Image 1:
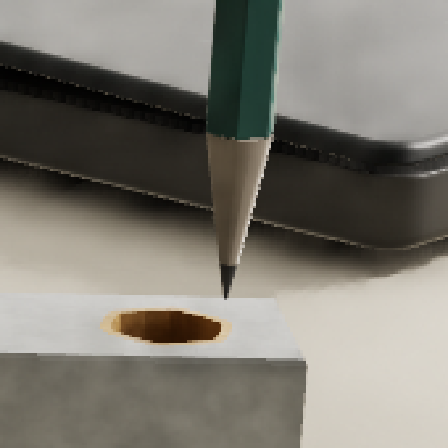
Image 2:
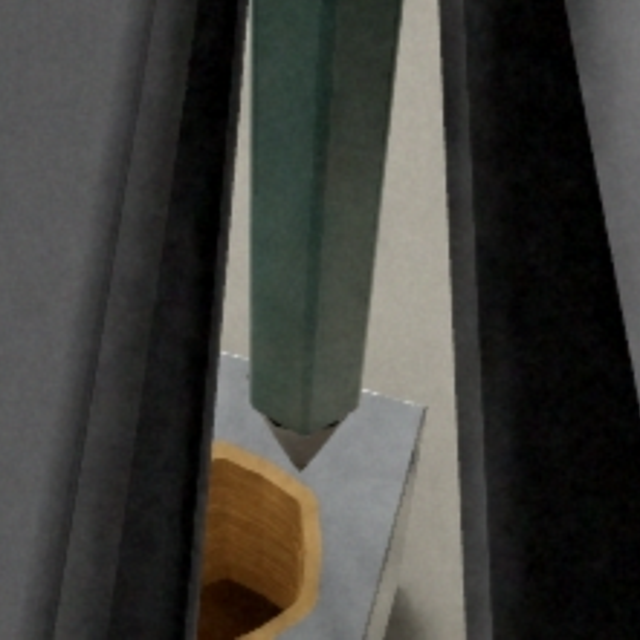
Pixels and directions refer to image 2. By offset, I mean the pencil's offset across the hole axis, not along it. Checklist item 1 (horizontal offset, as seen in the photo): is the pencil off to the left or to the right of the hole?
Right
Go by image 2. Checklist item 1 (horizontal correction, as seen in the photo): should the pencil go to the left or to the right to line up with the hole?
Left
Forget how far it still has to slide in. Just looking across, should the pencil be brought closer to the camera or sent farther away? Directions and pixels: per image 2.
closer
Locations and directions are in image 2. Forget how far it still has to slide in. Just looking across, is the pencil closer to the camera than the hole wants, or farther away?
farther away
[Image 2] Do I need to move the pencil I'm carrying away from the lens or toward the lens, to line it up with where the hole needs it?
I need to move it toward the lens.
